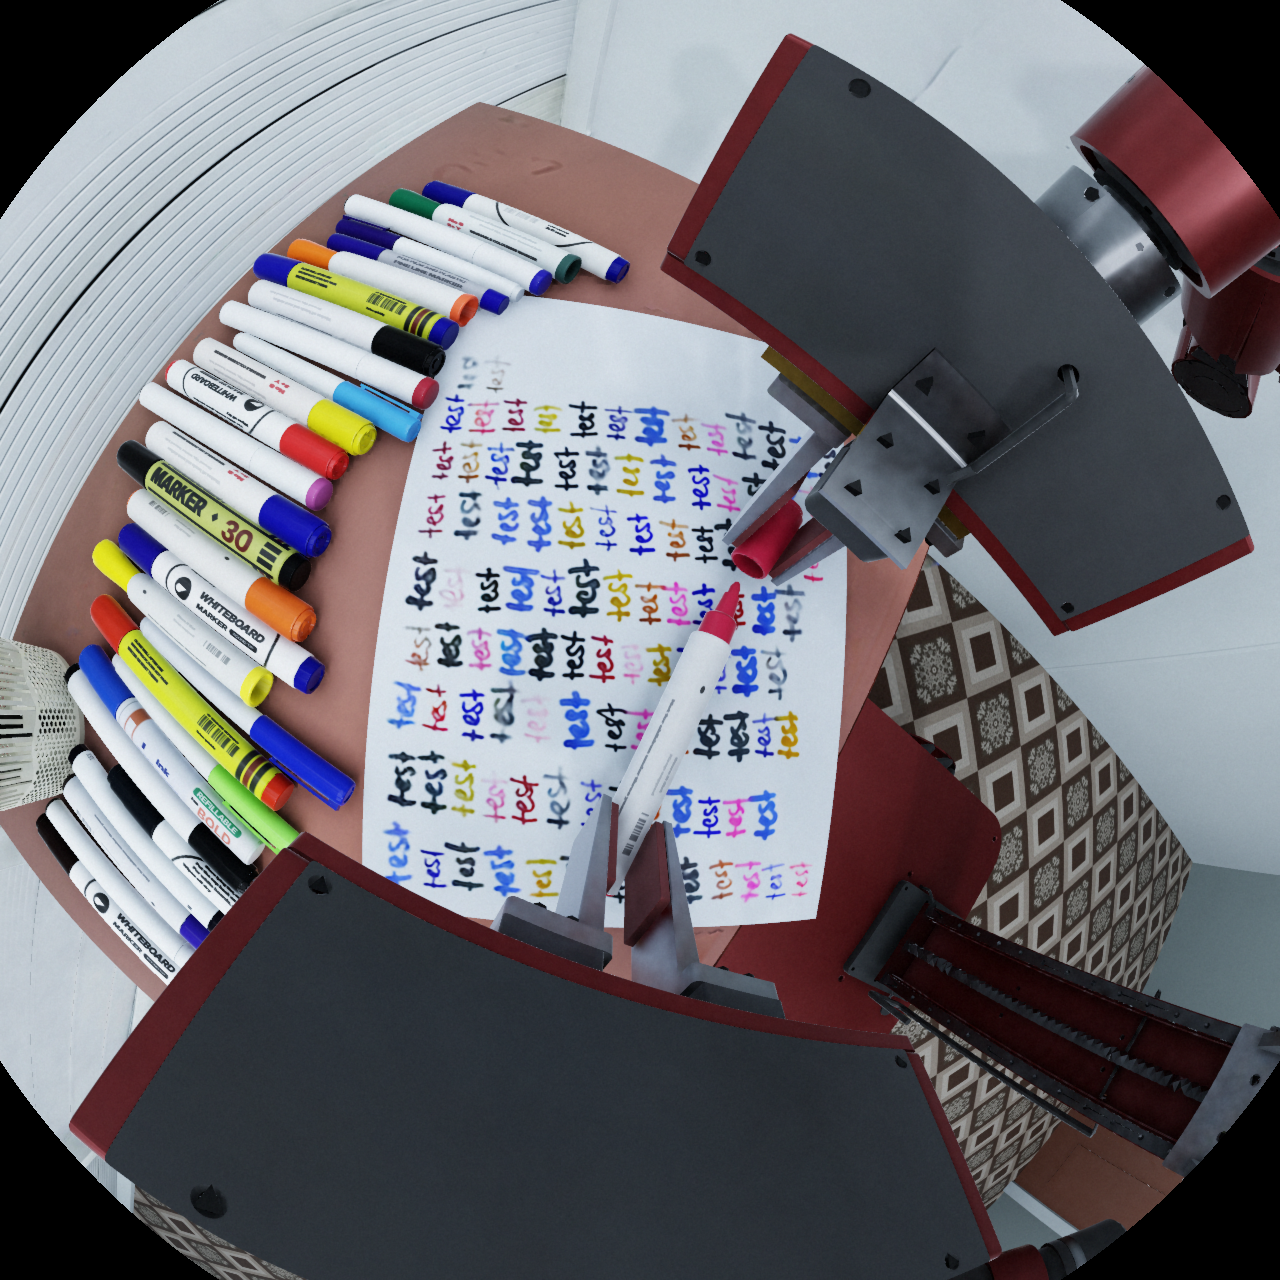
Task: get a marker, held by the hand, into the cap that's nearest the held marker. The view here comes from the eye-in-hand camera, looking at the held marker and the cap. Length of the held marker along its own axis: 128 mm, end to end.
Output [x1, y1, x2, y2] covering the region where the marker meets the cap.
[670, 540, 800, 670]
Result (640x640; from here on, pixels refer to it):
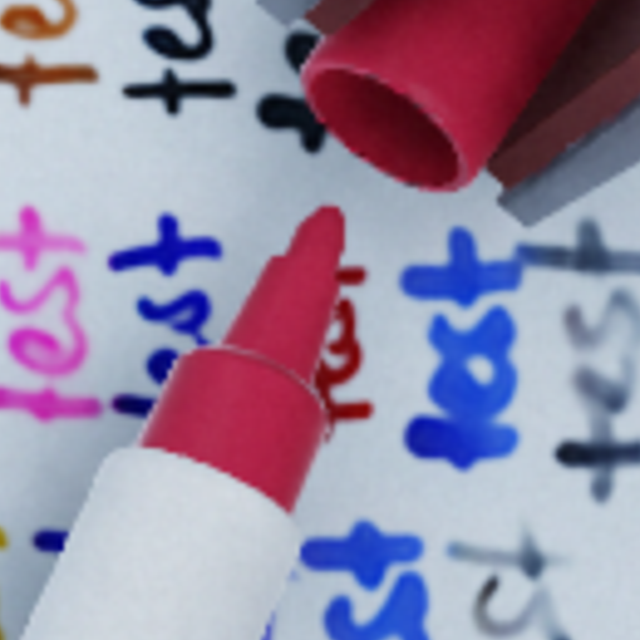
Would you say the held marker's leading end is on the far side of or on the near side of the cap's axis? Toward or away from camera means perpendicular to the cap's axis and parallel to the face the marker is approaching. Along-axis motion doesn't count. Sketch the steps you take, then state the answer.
Leading end at (335, 203), cap at (384, 128)
Gap along the axis ≈ 5.7 mm
Pushed straight in, it lands at (373, 150)
Its miss has a component of 24.8 px to the far side
Scale that way ≈ 5.1 px/mm
Offset = 24.8 / 5.1 = 4.9 mm
Final answer: Far side
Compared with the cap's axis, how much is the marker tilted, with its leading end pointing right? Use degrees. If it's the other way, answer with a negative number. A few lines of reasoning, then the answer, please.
Leading end at (335, 203)
30 mm back along its center line: (189, 533)
If it were straight, that would be at (127, 498)
The difference has a component of 71.1 px right
At about 13.0 px/mm, that's 71.1 / 13.0 = 5.5 mm
Its rear end leans asin(5.5 / 30) = 11° that way, so its leading end points left
Final answer: -11
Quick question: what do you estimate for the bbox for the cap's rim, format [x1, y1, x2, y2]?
[310, 68, 459, 186]
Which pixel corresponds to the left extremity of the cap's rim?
(312, 77)
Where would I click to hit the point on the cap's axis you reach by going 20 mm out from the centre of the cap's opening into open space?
(248, 322)
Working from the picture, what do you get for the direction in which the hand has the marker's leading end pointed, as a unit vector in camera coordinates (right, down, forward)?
[0.43, -0.88, 0.22]
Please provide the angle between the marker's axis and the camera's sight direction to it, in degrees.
67
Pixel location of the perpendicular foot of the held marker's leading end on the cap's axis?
(346, 182)
